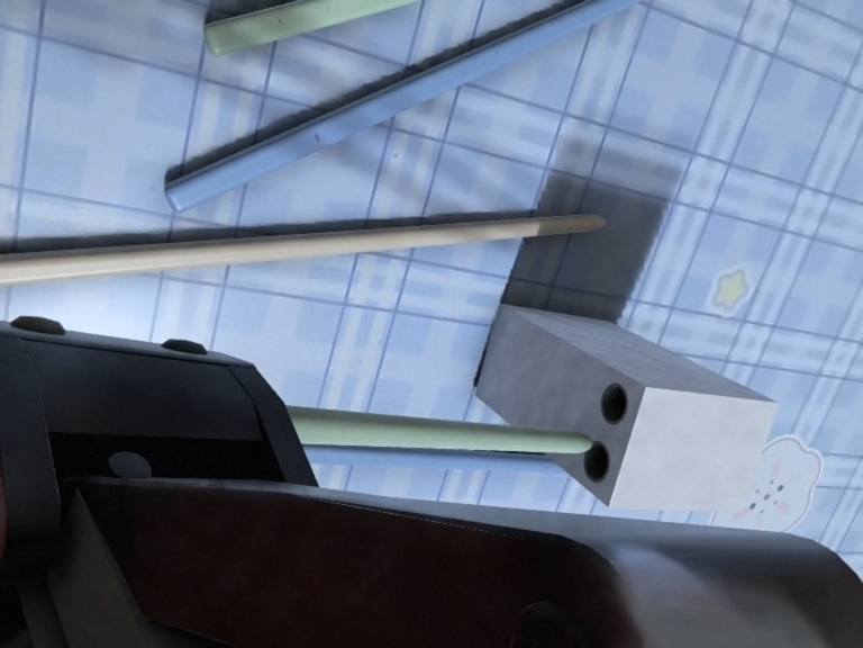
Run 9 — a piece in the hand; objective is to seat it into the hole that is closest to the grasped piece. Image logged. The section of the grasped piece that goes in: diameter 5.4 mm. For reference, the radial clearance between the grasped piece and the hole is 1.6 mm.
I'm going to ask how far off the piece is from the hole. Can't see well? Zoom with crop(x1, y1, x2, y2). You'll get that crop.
crop(470, 350, 640, 520)
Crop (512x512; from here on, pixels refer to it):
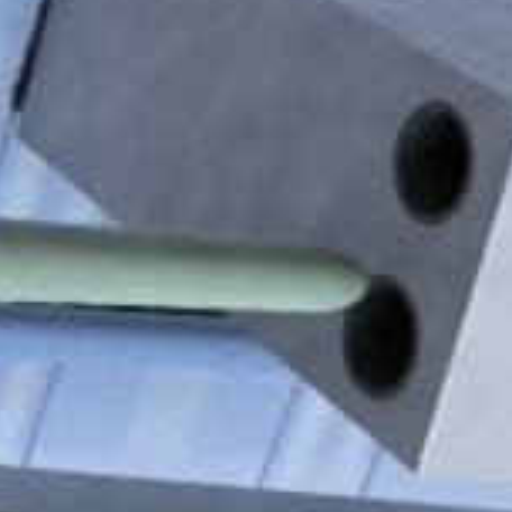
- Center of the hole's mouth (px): (380, 337)
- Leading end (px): (361, 281)
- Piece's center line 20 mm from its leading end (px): (212, 272)
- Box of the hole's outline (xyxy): [347, 284, 413, 390]
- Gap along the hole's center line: 2.0 mm
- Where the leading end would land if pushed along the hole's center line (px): (381, 283)
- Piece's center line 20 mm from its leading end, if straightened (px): (159, 266)
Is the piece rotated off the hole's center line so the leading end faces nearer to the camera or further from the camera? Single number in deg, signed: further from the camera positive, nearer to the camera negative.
17
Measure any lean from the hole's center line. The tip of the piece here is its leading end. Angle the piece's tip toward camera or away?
toward
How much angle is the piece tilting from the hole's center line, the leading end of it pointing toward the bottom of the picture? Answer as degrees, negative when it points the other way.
-1
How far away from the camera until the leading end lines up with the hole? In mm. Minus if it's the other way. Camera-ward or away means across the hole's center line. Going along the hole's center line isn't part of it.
-0.1
